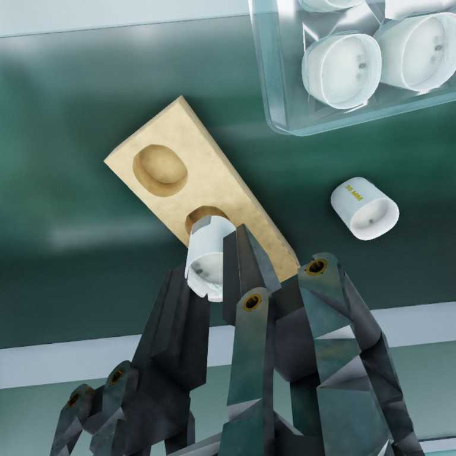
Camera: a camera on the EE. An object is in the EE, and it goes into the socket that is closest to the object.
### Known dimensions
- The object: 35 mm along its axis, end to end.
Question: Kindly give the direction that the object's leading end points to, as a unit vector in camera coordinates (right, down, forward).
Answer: [-0.05, -0.52, 0.86]
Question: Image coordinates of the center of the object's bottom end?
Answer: (215,237)
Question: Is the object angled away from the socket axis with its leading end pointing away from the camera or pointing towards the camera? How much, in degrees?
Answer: away, 0.6°
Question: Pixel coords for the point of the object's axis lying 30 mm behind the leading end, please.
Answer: (216,270)
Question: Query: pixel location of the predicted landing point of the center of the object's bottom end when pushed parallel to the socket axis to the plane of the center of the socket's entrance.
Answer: (214,217)
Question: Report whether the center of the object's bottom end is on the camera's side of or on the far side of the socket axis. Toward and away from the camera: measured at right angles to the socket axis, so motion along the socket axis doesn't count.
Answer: camera's side
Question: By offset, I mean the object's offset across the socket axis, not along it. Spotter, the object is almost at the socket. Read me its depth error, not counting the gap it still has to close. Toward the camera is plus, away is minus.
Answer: +6.8 mm
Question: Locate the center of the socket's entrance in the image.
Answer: (208,227)
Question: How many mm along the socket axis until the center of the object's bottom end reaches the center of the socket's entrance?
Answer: 22.0 mm
